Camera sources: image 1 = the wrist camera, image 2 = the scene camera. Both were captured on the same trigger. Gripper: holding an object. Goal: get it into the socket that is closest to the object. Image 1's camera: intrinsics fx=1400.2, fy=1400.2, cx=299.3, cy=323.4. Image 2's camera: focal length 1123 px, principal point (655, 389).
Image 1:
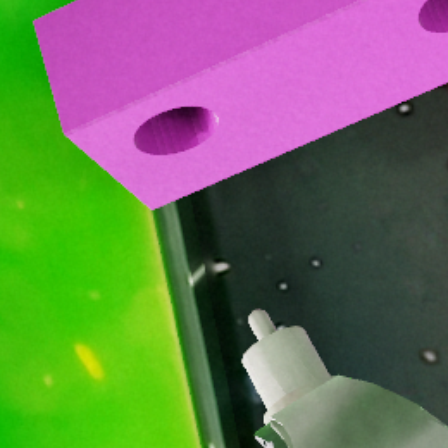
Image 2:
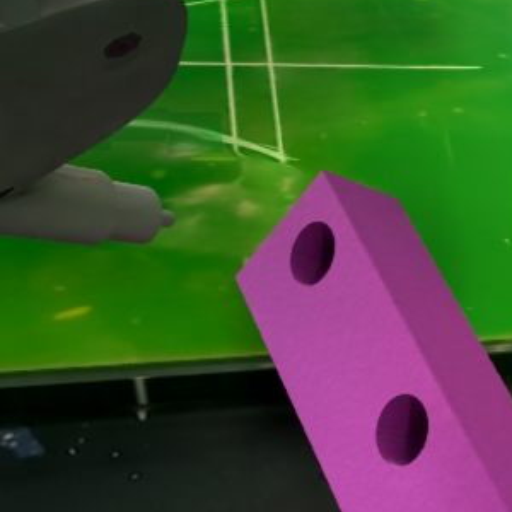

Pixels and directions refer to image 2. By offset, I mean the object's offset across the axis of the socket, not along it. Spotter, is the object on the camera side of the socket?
Yes

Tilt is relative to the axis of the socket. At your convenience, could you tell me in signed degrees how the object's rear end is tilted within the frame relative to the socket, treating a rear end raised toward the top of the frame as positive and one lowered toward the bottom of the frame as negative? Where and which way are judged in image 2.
-7°

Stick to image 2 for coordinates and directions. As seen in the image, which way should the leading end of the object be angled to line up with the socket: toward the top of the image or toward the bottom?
bottom

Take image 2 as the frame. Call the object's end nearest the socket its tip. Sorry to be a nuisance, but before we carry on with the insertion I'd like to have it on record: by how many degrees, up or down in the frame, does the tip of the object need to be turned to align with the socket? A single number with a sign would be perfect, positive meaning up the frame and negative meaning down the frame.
-7°

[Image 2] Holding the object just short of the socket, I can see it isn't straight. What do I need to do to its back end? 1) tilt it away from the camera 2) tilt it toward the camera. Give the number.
1

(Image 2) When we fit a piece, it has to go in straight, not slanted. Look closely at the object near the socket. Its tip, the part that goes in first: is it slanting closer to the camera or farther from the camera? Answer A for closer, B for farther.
B

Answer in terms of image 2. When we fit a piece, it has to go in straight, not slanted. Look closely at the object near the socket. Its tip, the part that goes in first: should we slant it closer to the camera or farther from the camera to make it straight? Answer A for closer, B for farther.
A

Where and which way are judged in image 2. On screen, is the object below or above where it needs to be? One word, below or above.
below

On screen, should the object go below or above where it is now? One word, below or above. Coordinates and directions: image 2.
above
